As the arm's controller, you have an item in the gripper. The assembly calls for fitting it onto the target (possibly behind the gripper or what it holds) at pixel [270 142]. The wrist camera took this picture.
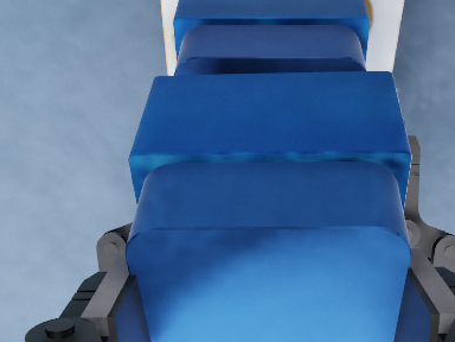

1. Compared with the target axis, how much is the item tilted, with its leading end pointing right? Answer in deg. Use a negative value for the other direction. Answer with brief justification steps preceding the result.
Leading end at (274, 172)
50 mm back along its center line: (271, 295)
If it were straight, that would be at (275, 294)
The difference has a component of 3.9 px left
At about 4.18 px/mm, that's 3.9 / 4.18 = 0.9 mm
Its tail end leans asin(0.9 / 50) = 1° that way, so its leading end points right
Answer: 1
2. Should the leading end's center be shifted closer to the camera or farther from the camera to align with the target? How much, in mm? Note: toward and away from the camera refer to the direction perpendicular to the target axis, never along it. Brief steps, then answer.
Leading end at (274, 172), target at (270, 142)
Gap along the axis ≈ 20.7 mm
Pushed straight on, it lands at (274, 134)
Its miss has a component of 8.1 px closer to the camera
Scale that way ≈ 2.65 px/mm
Offset = 8.1 / 2.65 = 3.1 mm
Answer: 3.1 mm farther
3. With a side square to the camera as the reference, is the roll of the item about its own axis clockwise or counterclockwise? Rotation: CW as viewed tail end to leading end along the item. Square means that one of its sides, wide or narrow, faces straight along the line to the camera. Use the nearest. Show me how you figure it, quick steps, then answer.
Across its leading end, its midline runs from (167, 173) to (383, 171)
Square to the camera, that would run from (167, 169) to (382, 175)
So it's rolled about 3° counterclockwise
Answer: Counterclockwise
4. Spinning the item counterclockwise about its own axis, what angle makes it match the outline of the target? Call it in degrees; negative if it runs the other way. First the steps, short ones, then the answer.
Across its leading end, its midline runs from (167, 173) to (383, 171)
Matched to the target, that would run from (167, 170) to (382, 173)
So it's rolled about 1° counterclockwise
Answer: -1
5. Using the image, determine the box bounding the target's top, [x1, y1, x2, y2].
[169, 56, 371, 213]
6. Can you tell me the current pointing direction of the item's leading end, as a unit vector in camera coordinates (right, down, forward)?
[0.03, -0.67, 0.74]
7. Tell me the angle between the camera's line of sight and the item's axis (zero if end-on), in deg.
36
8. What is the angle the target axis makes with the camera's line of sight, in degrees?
33
